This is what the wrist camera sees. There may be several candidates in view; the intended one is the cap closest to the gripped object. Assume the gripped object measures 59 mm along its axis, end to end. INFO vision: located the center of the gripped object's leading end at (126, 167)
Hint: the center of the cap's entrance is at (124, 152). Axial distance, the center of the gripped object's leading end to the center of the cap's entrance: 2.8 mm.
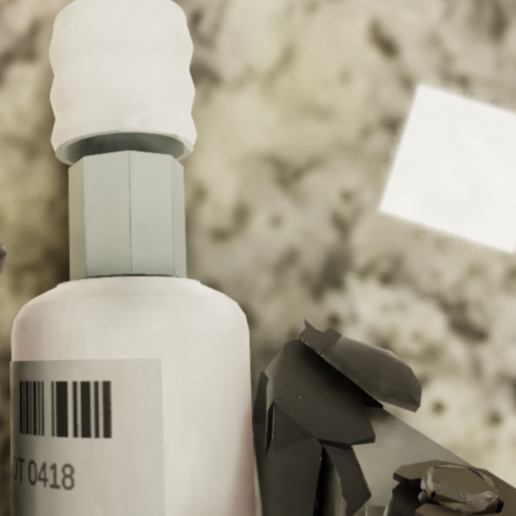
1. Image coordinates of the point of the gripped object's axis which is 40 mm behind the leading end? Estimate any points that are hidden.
(131, 455)

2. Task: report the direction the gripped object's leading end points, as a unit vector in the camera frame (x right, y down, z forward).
[-0.02, -1.00, 0.09]

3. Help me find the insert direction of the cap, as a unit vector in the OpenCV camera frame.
[-0.03, -1.00, 0.09]

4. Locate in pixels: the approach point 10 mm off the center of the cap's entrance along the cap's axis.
(126, 220)

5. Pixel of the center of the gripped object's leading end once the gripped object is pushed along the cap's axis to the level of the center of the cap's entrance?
(125, 148)

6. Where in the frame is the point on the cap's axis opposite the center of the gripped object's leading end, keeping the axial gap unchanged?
(124, 171)

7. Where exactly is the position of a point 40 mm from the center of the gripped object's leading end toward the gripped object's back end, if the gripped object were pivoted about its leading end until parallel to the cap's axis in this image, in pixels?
(135, 455)

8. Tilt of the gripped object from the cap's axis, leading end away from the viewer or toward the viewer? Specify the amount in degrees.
0 degrees

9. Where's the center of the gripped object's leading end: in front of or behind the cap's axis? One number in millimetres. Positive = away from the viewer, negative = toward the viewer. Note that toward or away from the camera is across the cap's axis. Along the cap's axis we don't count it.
-2

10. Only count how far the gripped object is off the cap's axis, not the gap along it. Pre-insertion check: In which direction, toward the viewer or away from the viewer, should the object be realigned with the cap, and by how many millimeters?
Away from the viewer, 2 mm

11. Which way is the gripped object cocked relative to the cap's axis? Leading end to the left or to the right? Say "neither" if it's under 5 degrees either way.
neither
